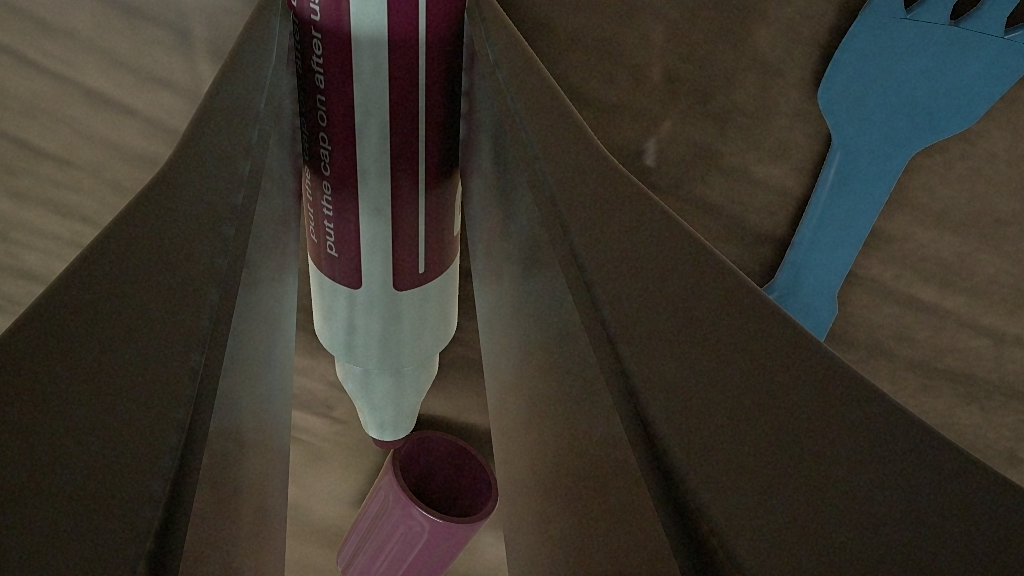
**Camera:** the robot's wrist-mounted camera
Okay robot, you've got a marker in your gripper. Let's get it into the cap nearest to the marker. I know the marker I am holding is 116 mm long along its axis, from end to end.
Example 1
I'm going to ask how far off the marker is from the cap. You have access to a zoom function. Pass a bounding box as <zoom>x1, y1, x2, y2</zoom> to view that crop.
<zoom>160, 156, 580, 576</zoom>
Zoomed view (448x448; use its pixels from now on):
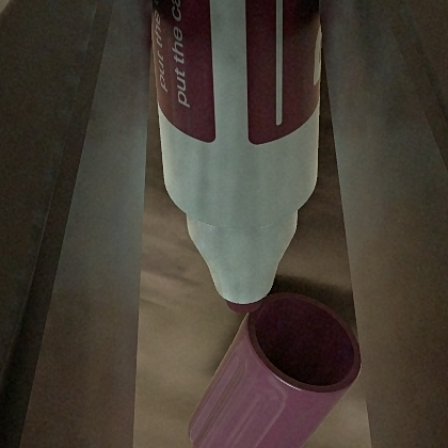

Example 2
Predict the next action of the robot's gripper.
Swing the marker's tail end 19 degrees right and 15 degrees away from the camera, pivoting on its leading end. Move the marker 9 mm right and 4 mm away from the camera. Then slide it straight in.

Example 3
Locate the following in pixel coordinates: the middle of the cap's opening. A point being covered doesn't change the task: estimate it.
(305, 341)

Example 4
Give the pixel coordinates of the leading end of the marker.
(244, 305)

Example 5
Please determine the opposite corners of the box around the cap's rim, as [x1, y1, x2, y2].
[255, 298, 354, 385]

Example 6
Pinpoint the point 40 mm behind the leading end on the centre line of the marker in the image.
(238, 67)

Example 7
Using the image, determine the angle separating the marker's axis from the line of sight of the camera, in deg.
38 degrees

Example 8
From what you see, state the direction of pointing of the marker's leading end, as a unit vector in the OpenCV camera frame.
[-0.06, 0.72, 0.69]

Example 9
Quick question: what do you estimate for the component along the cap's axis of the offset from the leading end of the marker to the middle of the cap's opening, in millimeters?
3 mm

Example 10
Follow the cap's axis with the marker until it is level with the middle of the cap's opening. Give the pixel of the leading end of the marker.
(236, 319)

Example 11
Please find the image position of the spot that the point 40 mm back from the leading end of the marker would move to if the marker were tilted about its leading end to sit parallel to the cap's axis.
(386, 73)

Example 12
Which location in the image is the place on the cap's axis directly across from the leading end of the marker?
(314, 328)
